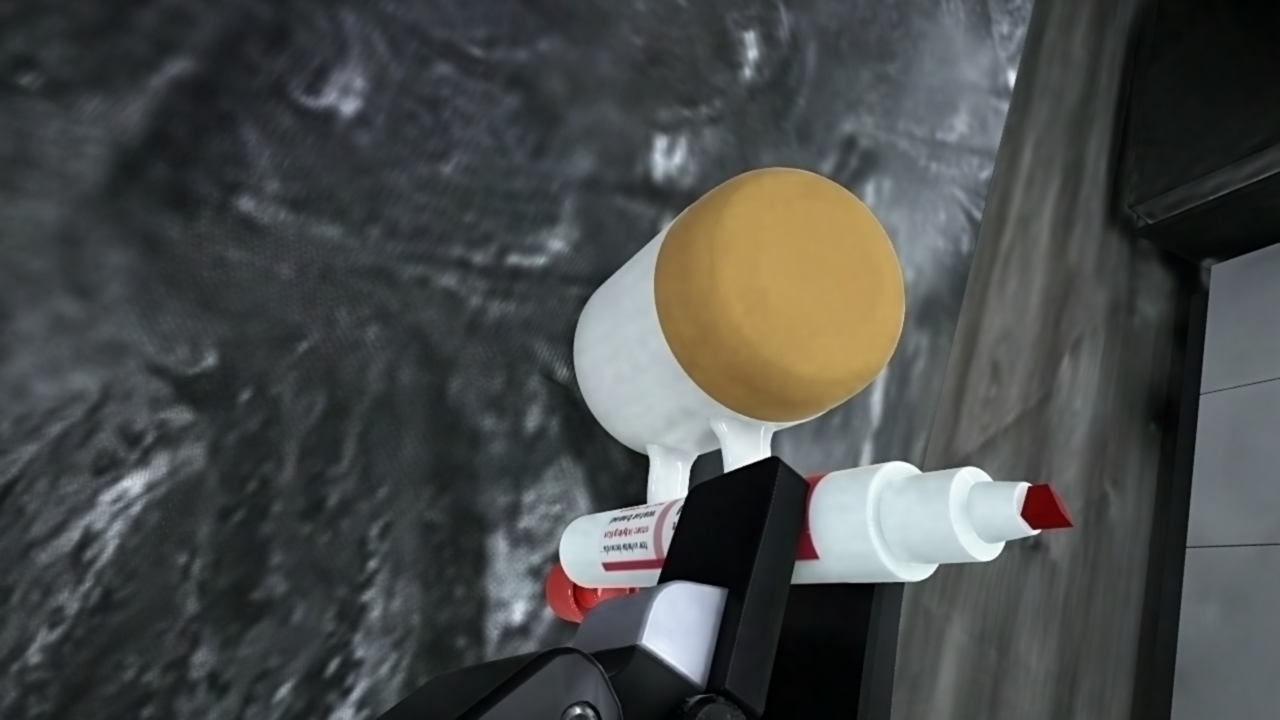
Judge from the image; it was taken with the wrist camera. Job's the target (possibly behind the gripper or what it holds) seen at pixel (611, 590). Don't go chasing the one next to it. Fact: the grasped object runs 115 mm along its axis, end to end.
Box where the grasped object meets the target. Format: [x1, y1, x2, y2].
[490, 460, 670, 640]
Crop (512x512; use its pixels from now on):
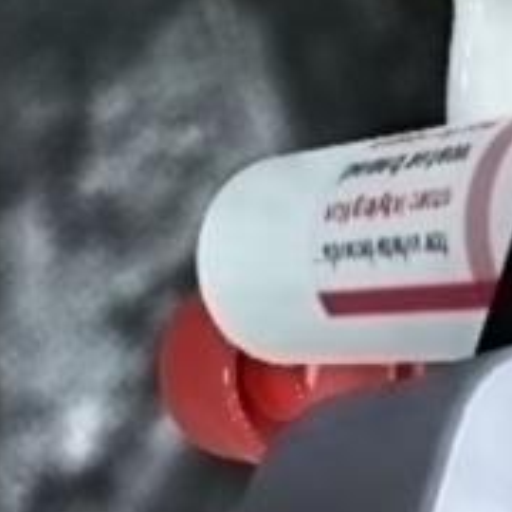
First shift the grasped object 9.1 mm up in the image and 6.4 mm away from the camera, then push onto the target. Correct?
No. That move goes the wrong way. Tilt the grasped object's back end 9.9° towards the camera, pivoting on its leading end. Shift the grasped object 9.1 mm down in the image and 6.4 mm away from the camera. Then guide it straight on.
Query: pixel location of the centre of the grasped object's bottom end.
(283, 259)
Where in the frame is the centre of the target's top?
(345, 371)
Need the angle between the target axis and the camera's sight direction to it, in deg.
21.1
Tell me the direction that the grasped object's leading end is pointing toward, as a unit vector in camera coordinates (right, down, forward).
[-0.54, 0.25, 0.80]
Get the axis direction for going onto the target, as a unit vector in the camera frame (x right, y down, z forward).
[-0.39, 0.25, 0.89]
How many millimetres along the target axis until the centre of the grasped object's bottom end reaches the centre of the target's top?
2.0 mm
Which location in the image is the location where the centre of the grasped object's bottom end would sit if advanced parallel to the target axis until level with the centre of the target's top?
(275, 260)
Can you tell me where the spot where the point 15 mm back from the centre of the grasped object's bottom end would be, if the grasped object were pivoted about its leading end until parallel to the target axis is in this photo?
(347, 255)
